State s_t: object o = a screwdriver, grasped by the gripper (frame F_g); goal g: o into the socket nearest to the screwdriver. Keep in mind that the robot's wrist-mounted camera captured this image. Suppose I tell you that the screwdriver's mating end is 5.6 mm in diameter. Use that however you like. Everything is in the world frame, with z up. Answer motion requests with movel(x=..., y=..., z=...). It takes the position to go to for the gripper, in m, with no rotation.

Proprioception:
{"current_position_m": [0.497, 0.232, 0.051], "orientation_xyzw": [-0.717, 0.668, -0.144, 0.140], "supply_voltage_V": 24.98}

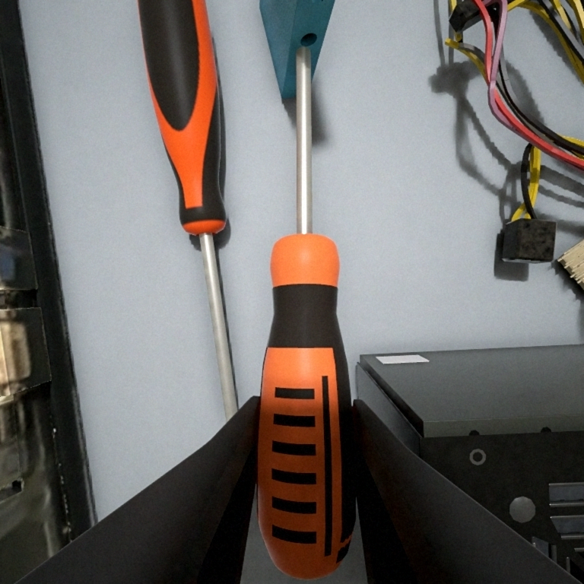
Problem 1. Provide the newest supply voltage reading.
24.98 V
